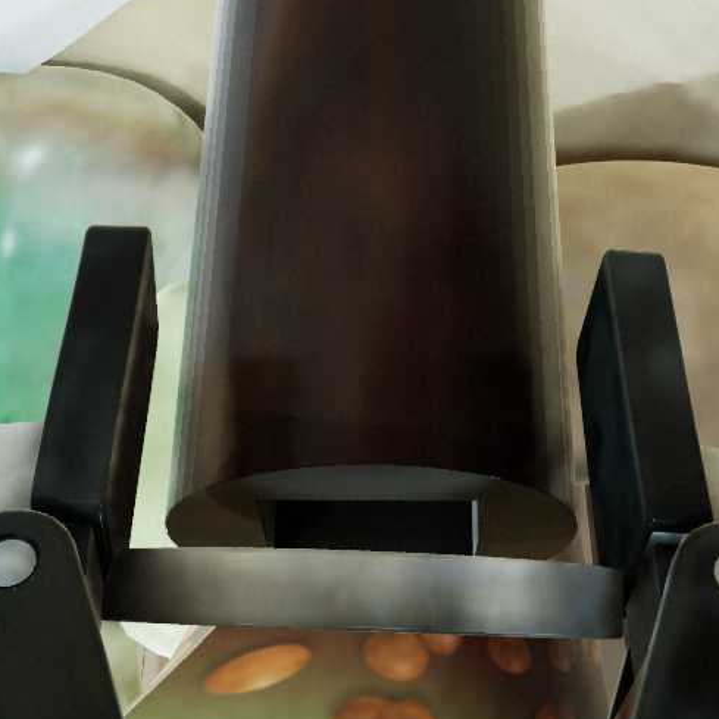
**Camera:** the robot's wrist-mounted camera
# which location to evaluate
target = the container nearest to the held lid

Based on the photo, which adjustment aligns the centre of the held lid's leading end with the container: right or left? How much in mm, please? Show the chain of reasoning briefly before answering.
Leading end at [366, 563], container at [372, 535]
Gap along the axis ≈ 11.3 mm
Pushed straight on, it lands at [368, 465]
Its miss has a component of 5.4 px left
Scale that way ≈ 8.09 px/mm
Offset = 5.4 / 8.09 = 0.7 mm
Answer: 0.7 mm right
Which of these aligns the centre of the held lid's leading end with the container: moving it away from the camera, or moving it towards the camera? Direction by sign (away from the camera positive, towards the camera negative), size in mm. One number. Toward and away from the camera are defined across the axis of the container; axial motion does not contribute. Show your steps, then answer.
Leading end at [366, 563], container at [372, 535]
Gap along the axis ≈ 11.3 mm
Pushed straight on, it lands at [368, 465]
Its miss has a component of 69.2 px towards the camera
Scale that way ≈ 2.61 px/mm
Offset = 69.2 / 2.61 = 26.5 mm
Answer: +26.5
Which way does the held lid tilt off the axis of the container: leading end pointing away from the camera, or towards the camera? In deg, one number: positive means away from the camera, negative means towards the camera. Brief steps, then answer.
If it were straight, the held lid would be seen about 74° from end-on
It's seen about 88° from end-on
Its rear end leans 88 - 74 = 14° away from the camera, so its leading end points towards the camera
Answer: -14
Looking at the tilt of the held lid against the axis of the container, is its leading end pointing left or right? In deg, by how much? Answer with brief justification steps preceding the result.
Leading end at [366, 563]
10 mm back along its center line: [361, 658]
If it were straight, that would be at [364, 656]
The difference has a component of 2.8 px left
At about 9.29 px/mm, that's 2.8 / 9.29 = 0.3 mm
Its rear end leans asin(0.3 / 10) = 2° that way, so its leading end points right
Answer: 2° right
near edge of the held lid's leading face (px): [363, 550]
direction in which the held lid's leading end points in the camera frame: [0.03, -0.96, 0.29]
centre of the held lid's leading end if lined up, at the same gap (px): [371, 622]
